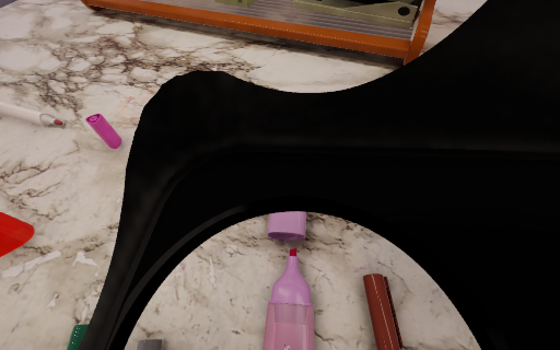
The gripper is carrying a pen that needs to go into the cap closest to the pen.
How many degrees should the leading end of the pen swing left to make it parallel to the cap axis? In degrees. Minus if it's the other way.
-1
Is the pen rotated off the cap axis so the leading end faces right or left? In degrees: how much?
1° left
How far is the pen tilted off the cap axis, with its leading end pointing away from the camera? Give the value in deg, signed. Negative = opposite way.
1
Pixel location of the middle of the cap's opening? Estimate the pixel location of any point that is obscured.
(286, 236)
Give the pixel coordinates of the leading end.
(293, 248)
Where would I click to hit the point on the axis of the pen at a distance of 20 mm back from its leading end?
(291, 282)
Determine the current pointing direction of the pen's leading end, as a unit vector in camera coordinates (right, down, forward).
[0.08, -0.83, 0.55]
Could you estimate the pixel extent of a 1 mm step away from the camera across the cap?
0.5
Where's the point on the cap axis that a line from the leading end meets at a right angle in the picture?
(285, 246)
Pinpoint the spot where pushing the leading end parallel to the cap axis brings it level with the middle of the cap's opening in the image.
(294, 238)
